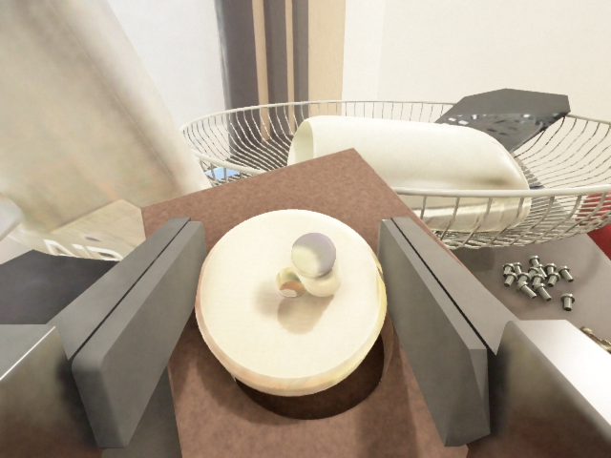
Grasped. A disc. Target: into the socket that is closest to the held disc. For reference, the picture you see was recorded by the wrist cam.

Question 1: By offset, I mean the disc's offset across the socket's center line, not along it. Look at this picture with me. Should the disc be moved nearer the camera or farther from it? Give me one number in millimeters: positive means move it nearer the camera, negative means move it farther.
+3.0 mm
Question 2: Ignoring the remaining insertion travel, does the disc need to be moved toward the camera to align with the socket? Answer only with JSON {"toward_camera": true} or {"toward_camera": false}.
{"toward_camera": true}
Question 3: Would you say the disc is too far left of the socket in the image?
Yes
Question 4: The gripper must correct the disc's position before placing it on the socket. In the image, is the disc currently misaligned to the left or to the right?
To the left
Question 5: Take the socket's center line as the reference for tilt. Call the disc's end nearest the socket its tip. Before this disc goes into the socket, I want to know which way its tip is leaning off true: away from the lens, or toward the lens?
Away from the lens
